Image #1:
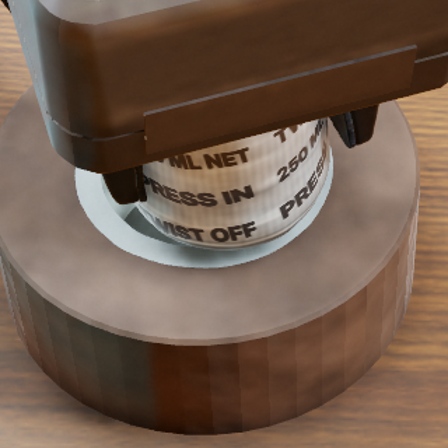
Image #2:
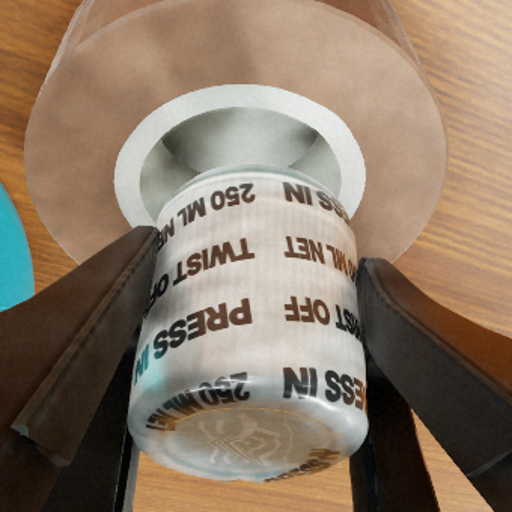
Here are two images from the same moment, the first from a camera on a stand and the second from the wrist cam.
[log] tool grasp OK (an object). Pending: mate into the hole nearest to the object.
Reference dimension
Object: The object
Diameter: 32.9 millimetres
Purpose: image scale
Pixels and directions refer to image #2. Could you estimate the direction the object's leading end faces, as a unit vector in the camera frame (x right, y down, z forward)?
[0.00, -0.70, 0.72]
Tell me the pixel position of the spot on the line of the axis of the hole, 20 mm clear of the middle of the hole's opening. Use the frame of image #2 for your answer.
(243, 281)
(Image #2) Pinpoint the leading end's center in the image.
(254, 224)
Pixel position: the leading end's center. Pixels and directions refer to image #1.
(228, 173)
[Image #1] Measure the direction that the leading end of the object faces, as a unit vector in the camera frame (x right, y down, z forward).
[-0.04, 0.53, 0.84]
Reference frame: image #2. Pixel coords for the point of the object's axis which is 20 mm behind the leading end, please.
(251, 329)
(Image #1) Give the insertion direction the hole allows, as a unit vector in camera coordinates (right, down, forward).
[-0.05, 0.63, 0.78]
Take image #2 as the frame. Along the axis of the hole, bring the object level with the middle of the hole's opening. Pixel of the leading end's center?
(254, 211)
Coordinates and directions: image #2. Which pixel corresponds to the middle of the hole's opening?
(241, 189)
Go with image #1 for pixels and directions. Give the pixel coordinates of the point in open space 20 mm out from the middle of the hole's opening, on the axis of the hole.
(198, 81)
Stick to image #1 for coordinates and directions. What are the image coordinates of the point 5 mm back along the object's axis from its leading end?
(226, 155)
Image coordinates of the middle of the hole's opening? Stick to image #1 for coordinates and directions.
(205, 166)
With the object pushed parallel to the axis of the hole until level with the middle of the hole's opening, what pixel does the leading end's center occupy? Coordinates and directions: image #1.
(229, 185)
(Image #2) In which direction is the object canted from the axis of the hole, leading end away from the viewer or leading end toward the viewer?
Toward
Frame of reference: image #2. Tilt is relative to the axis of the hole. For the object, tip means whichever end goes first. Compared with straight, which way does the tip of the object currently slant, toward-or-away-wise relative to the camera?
Toward the camera
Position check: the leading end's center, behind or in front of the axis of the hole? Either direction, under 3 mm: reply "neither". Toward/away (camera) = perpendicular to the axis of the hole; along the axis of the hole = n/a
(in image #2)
Behind
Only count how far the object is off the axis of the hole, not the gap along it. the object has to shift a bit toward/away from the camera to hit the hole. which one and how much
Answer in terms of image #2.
toward, 5.3 mm
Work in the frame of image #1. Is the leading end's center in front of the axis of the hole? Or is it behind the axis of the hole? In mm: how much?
4.4 mm in front
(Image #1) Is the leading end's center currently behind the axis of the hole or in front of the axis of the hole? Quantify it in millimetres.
4.4 mm in front
